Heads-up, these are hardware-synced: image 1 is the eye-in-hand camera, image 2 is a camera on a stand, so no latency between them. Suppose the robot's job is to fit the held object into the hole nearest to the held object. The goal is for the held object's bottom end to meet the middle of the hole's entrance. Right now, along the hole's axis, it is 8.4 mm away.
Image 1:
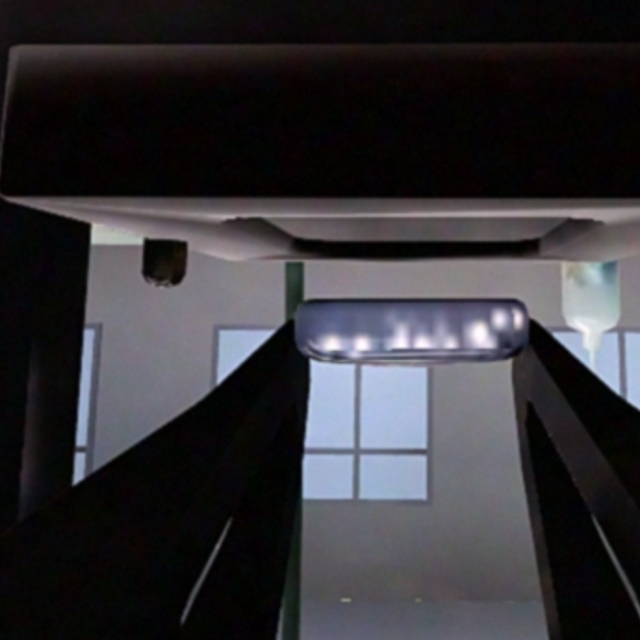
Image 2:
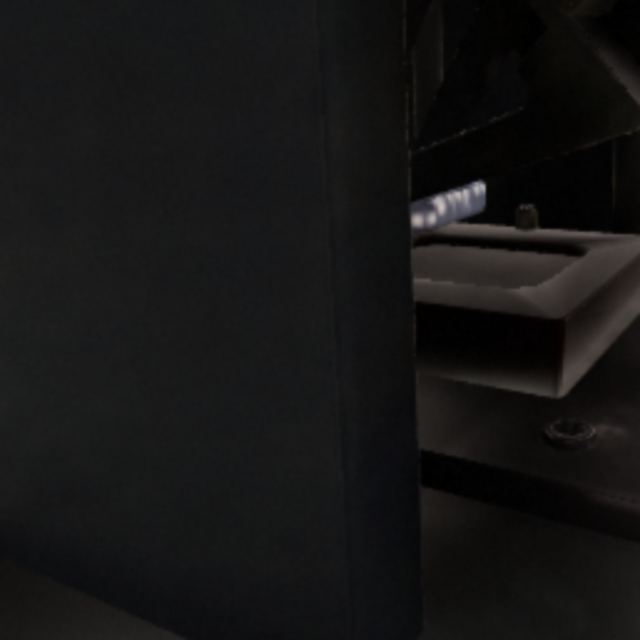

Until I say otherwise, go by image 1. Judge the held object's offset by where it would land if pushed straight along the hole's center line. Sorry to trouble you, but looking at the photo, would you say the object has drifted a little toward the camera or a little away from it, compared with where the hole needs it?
away

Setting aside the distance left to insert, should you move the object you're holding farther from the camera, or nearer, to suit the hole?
Nearer
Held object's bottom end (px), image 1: (409, 300)
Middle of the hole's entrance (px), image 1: (415, 242)
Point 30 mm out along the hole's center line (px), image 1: (413, 445)
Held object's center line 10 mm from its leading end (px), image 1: (409, 354)
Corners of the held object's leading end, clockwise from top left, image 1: (288, 298), (537, 297), (492, 301), (320, 302)
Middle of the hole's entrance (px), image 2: (467, 256)
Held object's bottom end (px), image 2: (387, 216)
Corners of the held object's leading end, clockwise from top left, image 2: (274, 223), (363, 200), (497, 209), (420, 237)
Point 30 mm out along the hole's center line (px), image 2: (465, 134)
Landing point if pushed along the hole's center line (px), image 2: (389, 247)
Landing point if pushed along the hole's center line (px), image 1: (409, 256)
